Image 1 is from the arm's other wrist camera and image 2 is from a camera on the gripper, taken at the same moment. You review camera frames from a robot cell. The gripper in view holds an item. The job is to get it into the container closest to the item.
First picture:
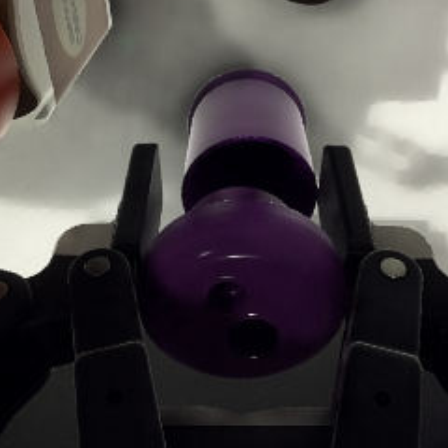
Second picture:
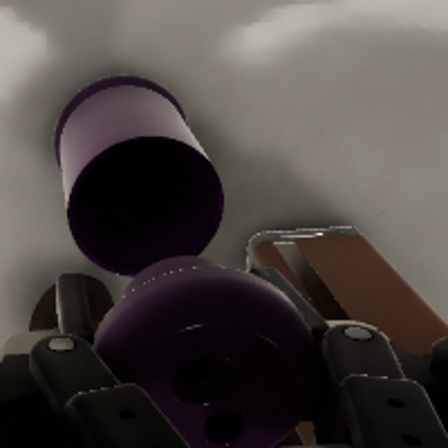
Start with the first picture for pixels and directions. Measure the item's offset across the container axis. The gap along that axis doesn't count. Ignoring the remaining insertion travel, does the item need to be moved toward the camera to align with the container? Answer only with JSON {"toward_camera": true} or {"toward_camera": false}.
{"toward_camera": false}
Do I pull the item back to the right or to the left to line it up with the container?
right
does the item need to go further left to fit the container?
no
